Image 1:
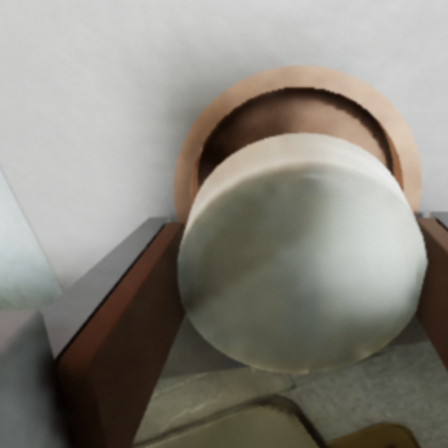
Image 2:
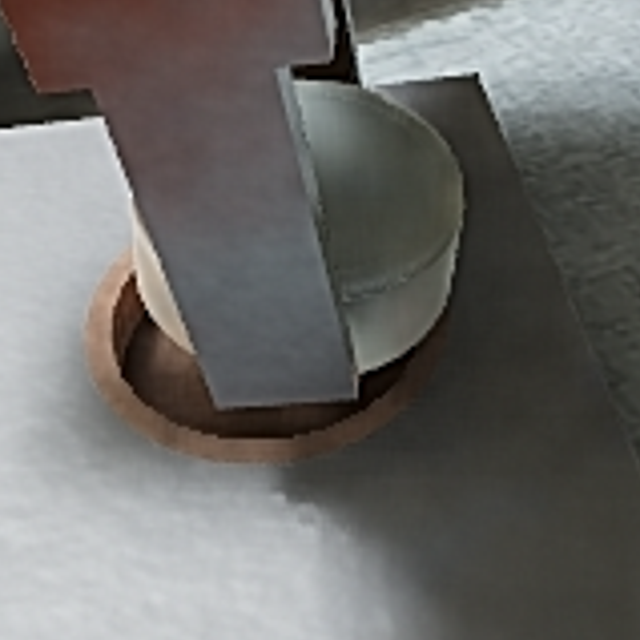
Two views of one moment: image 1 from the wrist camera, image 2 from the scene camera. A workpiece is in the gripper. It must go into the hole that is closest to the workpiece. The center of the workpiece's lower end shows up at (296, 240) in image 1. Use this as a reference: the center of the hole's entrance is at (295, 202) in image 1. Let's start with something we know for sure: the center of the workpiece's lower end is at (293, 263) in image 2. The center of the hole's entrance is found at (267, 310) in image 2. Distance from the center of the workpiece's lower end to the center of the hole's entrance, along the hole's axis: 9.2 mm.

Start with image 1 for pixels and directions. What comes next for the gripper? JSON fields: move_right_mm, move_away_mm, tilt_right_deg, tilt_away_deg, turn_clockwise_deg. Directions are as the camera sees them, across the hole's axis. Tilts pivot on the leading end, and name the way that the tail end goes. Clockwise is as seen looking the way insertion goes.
{"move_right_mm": 0.3, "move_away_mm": -4.2, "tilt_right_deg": 0, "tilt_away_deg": -6, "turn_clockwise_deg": 0}
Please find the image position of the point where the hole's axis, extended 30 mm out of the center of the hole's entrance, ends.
(300, 273)
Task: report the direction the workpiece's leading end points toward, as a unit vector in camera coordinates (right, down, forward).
[0.04, -0.62, 0.78]
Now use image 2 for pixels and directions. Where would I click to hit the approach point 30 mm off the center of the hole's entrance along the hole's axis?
(248, 142)
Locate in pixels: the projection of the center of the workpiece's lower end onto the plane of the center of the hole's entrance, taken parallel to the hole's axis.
(298, 310)
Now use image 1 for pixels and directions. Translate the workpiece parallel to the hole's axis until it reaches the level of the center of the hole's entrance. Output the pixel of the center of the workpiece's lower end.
(294, 221)
